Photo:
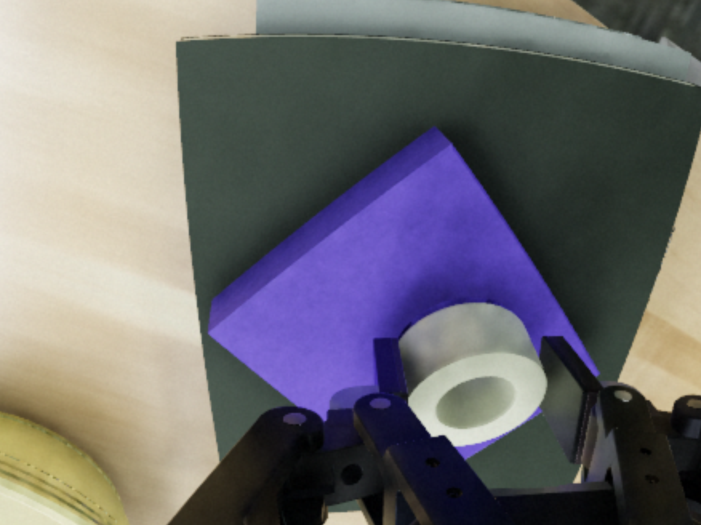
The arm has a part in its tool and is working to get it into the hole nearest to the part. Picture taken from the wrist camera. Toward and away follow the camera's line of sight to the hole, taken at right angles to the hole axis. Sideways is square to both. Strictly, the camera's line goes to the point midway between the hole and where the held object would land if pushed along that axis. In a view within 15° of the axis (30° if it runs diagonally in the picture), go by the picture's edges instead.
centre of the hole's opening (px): [459, 356]
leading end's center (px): [459, 353]
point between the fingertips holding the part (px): [467, 365]
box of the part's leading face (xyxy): [390, 301, 525, 398]
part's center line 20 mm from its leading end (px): [476, 404]
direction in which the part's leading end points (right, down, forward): [-0.14, -0.74, 0.65]
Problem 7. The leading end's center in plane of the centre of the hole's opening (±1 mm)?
no
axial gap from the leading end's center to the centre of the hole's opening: 8.1 mm
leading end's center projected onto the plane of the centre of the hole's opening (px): [452, 338]
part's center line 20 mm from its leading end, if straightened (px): [478, 396]
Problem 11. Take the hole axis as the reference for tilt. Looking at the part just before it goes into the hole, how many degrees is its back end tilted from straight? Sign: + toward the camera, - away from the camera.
-9°
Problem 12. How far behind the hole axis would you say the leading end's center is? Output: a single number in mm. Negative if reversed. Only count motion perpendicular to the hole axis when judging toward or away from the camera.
-8.3
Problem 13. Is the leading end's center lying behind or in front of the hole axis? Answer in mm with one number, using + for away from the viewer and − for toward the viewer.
-8.3
